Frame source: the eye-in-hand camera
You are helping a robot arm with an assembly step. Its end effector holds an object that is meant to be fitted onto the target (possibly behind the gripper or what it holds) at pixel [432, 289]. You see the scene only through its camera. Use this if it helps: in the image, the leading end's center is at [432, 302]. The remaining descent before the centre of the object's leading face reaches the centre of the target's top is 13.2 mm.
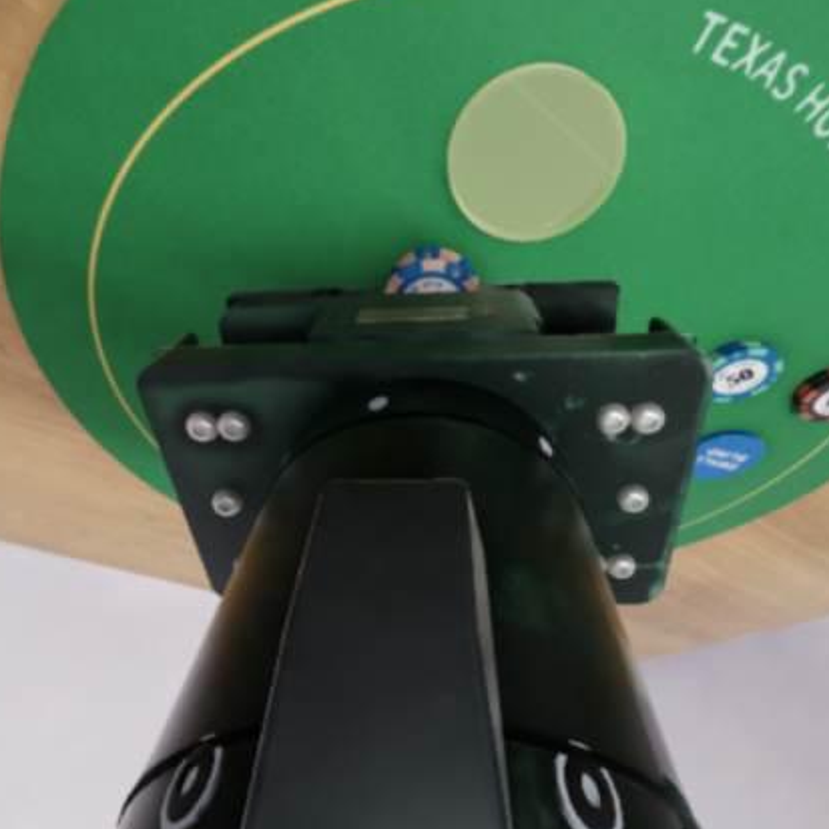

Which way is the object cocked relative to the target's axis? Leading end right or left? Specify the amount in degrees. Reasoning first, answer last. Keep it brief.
Leading end at [432, 302]
10 mm back along its center line: [431, 315]
If it were straight, that would be at [432, 317]
The difference has a component of 0.3 px left
At about 2.55 px/mm, that's 0.3 / 2.55 = 0.1 mm
Its rear end leans asin(0.1 / 10) = 1° that way, so its leading end points right
Final answer: 1 degree right

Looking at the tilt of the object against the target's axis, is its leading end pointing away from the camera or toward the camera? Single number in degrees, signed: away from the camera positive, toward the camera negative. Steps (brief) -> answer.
If it were straight, the object would be seen about 38° from end-on
It's seen about 31° from end-on
Its rear end leans 38 - 31 = 7° toward the camera, so its leading end points away from the camera
Final answer: 7

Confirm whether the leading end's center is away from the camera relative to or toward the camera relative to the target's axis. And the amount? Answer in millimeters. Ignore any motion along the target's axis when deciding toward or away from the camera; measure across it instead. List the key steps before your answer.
Leading end at [432, 302], target at [432, 289]
Gap along the axis ≈ 13.2 mm
Pushed straight on, it lands at [432, 283]
Its miss has a component of 6.0 px toward the camera
Scale that way ≈ 1.85 px/mm
Offset = 6.0 / 1.85 = 3.2 mm
Final answer: 3.2 mm toward

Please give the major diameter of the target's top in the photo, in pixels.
90

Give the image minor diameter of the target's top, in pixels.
73

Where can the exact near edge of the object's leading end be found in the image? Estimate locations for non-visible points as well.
[431, 258]

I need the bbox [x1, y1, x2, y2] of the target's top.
[388, 250, 477, 323]

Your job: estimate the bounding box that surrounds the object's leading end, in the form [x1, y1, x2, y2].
[384, 258, 480, 341]
